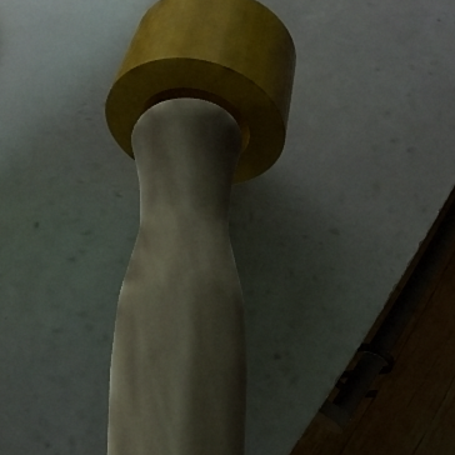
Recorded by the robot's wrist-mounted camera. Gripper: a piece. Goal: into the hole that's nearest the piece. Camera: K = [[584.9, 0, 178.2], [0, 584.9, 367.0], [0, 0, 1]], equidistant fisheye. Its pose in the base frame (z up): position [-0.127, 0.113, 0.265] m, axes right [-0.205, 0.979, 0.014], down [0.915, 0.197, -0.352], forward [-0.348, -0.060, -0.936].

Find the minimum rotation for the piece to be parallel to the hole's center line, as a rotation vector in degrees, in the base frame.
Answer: [0, -4, -10]

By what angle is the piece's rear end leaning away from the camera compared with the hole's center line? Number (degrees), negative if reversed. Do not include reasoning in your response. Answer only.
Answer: +3

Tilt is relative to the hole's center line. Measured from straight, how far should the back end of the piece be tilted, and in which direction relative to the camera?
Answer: 3°, toward the camera

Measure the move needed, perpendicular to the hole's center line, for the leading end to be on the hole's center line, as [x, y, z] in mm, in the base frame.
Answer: [0.0, 0.0, -13.8]

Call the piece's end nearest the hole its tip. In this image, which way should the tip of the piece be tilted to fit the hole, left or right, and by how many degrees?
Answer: Right, 10 degrees

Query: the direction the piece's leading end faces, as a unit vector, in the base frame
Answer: [-0.98, -0.17, 0.08]

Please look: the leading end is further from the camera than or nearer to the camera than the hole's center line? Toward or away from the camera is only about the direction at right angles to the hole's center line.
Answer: nearer

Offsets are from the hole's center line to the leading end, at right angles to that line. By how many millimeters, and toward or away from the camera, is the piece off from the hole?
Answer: 14 mm toward the camera.

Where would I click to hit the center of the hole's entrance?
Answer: (193, 129)

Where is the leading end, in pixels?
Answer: (187, 128)

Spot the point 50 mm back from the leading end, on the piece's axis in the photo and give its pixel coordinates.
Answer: (183, 252)

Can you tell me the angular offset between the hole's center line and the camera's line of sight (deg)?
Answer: 47 deg

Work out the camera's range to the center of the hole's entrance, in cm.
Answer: 22.8 cm

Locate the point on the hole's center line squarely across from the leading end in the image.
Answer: (186, 153)

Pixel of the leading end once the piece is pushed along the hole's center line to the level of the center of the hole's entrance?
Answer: (194, 103)

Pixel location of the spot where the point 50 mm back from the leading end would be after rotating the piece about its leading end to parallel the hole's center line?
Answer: (154, 243)
